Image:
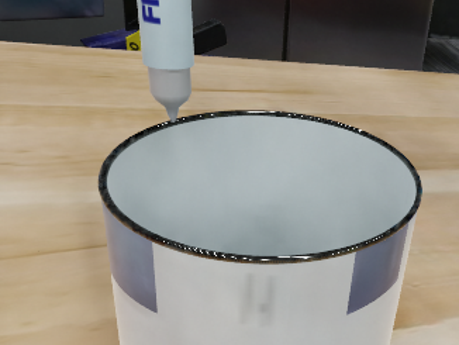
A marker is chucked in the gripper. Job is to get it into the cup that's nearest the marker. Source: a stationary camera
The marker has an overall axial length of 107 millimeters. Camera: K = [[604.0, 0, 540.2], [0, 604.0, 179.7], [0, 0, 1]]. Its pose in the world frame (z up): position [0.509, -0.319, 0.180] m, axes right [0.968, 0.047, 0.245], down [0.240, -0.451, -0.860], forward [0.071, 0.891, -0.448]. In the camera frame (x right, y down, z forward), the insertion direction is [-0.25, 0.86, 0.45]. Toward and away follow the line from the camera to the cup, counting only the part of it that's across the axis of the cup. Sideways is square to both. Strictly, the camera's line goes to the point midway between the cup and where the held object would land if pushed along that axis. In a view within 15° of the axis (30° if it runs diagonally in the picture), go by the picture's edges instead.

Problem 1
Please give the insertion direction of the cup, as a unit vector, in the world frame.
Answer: [0.00, 0.00, -1.00]

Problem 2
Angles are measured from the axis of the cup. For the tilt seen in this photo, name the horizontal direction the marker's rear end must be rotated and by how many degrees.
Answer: Right, 3°

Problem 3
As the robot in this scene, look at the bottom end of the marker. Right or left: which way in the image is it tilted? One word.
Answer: right

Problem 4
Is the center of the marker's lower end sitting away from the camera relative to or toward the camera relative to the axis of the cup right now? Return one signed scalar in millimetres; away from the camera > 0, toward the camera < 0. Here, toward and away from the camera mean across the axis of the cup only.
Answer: 12.2

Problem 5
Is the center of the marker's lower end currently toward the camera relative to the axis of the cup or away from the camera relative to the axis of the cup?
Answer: away

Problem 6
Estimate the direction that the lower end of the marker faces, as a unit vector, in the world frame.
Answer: [0.08, -0.06, -1.00]

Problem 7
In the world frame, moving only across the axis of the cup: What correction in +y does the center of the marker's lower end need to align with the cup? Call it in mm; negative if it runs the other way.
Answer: -0.6

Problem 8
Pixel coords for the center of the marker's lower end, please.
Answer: (173, 121)

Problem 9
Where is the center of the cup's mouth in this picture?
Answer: (276, 172)

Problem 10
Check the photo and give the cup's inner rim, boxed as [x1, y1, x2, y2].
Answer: [106, 112, 416, 254]

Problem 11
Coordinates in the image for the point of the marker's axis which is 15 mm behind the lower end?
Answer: (168, 62)

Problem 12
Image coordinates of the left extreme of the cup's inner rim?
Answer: (107, 169)

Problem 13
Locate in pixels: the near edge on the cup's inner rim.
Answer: (286, 256)

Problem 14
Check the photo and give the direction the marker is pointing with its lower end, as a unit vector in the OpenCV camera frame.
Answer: [-0.17, 0.90, 0.40]

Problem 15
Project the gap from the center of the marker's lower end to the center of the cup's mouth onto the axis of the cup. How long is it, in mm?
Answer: 6.7 mm

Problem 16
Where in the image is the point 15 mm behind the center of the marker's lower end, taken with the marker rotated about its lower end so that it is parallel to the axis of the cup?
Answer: (171, 64)

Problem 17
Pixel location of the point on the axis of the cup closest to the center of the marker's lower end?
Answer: (278, 148)
